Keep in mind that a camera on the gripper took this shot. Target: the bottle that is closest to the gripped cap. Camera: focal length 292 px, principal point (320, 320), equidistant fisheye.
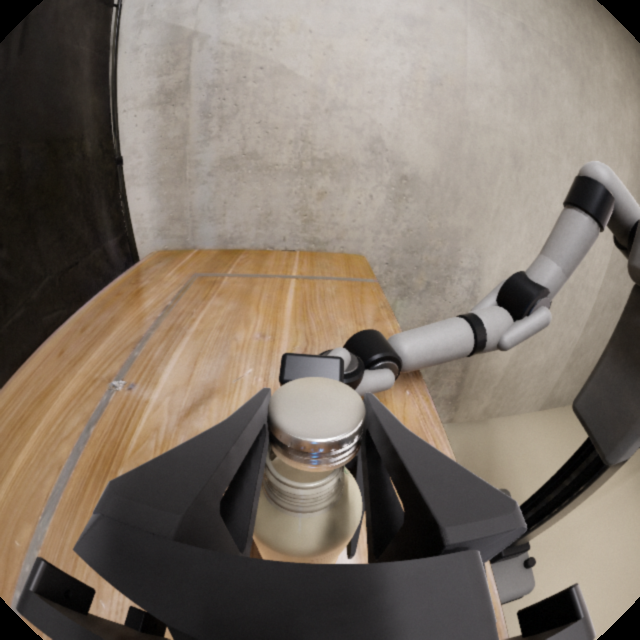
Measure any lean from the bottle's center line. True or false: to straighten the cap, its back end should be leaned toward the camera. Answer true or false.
true

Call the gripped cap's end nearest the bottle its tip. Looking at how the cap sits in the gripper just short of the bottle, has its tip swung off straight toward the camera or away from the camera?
Its tip has swung 5° toward the camera.

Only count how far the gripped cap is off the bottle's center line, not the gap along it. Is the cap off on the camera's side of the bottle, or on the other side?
the other side

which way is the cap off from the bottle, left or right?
right

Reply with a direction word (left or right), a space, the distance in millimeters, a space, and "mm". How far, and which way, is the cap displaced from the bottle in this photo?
right 3.9 mm
